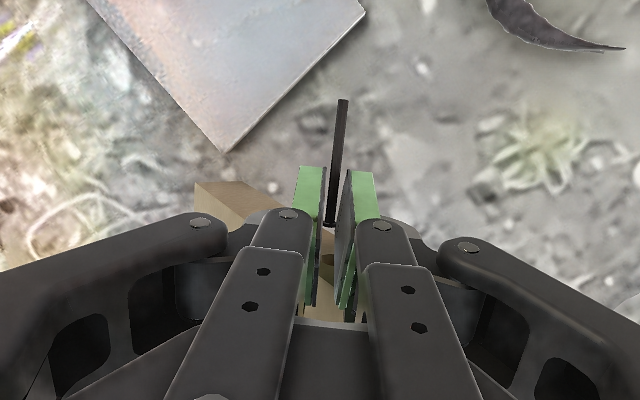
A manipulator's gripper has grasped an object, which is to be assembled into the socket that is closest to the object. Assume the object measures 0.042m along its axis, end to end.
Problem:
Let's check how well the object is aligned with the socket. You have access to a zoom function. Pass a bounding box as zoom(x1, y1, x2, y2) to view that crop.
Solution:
zoom(220, 150, 380, 310)
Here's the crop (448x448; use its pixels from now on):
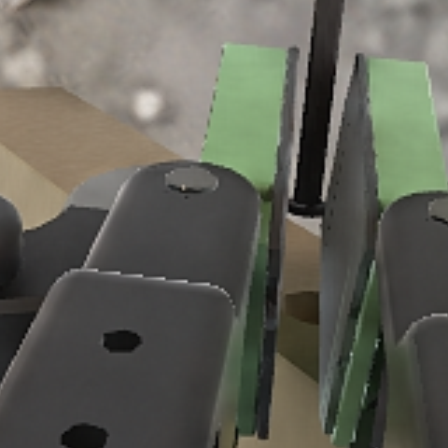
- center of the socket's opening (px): (320, 308)
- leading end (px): (305, 212)
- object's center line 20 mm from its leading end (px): (324, 49)
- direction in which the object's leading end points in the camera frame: [-0.10, 0.97, 0.21]
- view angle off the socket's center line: 67°
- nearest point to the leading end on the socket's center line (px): (331, 214)
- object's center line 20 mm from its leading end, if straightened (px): (323, 50)
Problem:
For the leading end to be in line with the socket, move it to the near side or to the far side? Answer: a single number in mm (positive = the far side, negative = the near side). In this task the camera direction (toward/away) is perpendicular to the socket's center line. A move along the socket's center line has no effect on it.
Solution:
0.3
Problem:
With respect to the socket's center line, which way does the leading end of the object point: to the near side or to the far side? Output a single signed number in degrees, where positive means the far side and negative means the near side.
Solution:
-2
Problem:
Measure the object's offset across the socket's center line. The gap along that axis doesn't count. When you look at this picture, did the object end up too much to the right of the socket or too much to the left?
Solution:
left
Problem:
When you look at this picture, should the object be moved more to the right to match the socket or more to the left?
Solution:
right
